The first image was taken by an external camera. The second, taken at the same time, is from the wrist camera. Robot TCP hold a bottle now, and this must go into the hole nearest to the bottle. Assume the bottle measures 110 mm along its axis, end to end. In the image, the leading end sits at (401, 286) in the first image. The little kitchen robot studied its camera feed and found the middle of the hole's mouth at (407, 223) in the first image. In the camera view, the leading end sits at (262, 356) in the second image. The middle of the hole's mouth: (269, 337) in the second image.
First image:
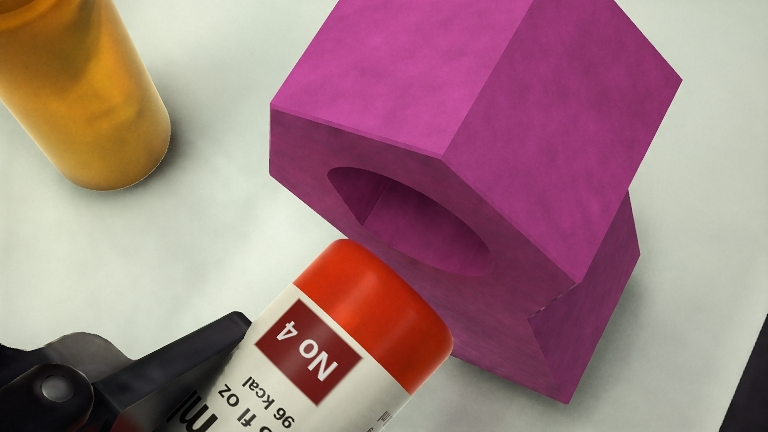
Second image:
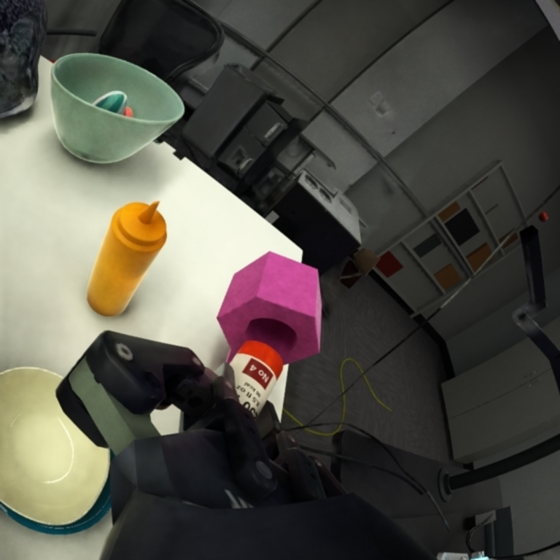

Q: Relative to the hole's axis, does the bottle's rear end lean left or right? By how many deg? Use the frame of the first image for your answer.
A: 13° left
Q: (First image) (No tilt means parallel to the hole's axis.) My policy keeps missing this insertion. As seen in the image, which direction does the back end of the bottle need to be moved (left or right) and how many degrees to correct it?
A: Right, 13 degrees
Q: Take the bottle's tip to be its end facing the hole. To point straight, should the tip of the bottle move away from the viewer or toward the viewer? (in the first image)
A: away
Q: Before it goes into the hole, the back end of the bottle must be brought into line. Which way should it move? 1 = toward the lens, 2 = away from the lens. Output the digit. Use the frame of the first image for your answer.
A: 1
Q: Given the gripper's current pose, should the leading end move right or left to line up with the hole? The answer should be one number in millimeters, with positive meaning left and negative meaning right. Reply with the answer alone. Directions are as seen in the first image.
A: 5.1
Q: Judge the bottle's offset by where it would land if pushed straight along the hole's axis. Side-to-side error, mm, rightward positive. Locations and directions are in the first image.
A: 5.1 mm
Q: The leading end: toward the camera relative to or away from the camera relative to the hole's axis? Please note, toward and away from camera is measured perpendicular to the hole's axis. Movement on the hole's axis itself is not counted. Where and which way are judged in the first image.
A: away
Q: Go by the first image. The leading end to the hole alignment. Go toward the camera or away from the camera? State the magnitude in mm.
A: 8.6 mm toward
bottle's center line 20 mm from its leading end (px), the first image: (332, 359)
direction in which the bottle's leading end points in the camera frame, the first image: [0.68, -0.72, 0.15]
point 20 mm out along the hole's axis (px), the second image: (264, 361)
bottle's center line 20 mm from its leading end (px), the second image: (248, 378)
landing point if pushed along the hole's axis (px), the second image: (264, 345)
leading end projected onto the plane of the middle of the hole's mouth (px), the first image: (423, 248)
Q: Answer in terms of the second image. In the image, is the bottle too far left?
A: Yes
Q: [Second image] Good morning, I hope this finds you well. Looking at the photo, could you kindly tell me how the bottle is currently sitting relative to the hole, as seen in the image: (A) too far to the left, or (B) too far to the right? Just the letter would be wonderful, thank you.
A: A
